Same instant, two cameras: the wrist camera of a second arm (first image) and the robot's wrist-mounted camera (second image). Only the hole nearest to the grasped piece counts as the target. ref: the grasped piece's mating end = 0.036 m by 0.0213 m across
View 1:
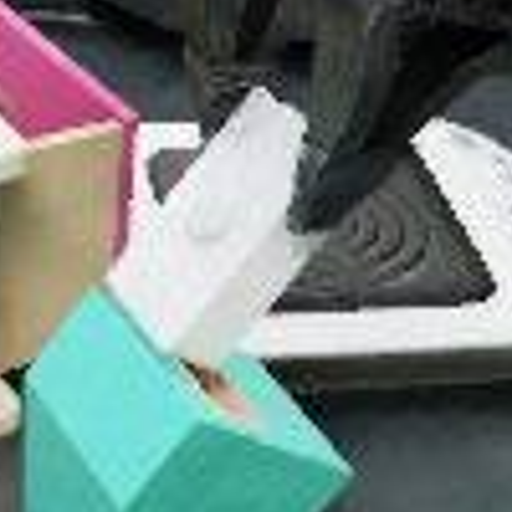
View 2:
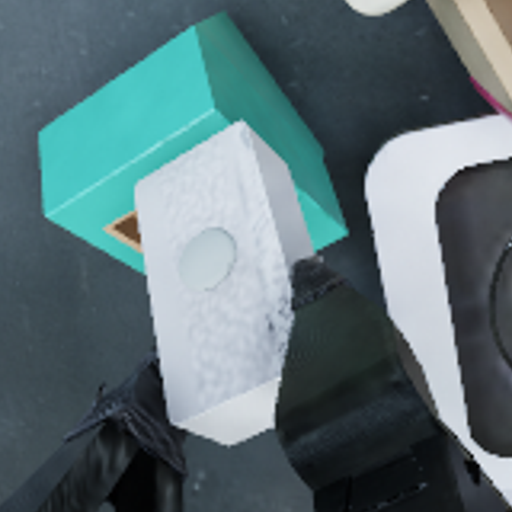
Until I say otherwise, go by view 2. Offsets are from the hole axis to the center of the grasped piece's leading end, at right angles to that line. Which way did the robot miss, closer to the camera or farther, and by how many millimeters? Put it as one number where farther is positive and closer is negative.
-17.8 mm

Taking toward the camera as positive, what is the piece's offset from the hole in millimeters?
17.8 mm

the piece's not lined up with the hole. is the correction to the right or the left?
to the left

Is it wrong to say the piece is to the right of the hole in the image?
No
